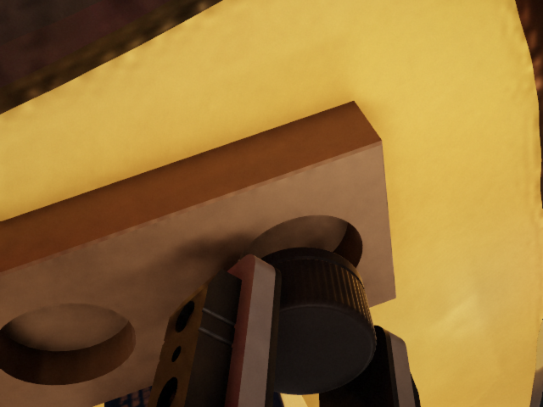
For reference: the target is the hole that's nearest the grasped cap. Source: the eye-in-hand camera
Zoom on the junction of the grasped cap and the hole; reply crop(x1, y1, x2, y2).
crop(200, 160, 430, 390)
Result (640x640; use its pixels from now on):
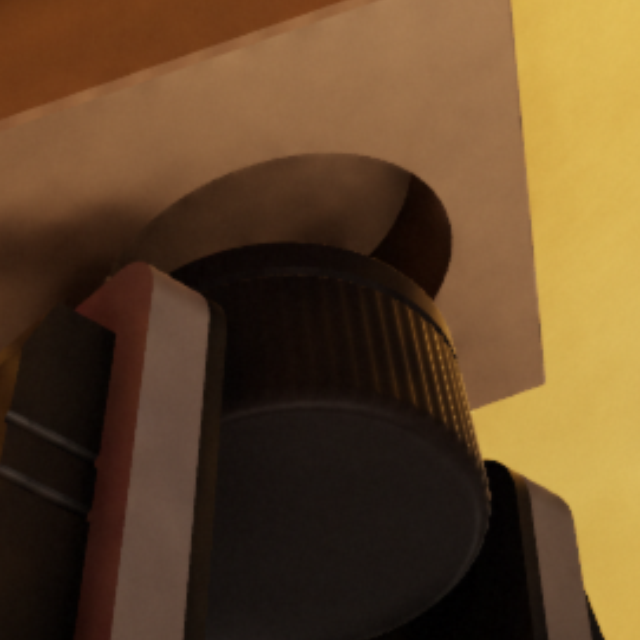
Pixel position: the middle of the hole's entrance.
(277, 290)
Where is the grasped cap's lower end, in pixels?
(275, 376)
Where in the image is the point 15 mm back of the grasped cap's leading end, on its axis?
(292, 517)
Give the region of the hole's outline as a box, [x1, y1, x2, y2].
[96, 153, 452, 410]
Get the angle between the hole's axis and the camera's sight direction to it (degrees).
51°
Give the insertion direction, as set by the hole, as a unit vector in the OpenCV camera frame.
[-0.26, -0.65, 0.71]
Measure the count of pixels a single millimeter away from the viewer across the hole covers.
7.2
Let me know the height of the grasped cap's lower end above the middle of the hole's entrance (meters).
0.008 m
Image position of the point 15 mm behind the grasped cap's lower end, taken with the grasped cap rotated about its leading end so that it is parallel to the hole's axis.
(332, 526)
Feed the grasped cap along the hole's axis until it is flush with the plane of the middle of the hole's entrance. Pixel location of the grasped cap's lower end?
(250, 310)
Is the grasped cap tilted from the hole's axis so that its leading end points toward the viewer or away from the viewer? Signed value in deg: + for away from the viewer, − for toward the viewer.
+10
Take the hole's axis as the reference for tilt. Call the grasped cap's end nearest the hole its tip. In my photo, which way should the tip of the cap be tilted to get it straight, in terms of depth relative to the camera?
Toward the camera
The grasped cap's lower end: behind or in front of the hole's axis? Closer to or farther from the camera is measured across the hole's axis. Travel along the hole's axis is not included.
Behind
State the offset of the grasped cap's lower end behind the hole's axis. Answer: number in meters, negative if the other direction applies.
+0.001
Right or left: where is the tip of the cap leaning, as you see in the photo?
right
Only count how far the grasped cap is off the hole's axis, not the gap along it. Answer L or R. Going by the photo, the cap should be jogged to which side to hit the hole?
R
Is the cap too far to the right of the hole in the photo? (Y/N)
N
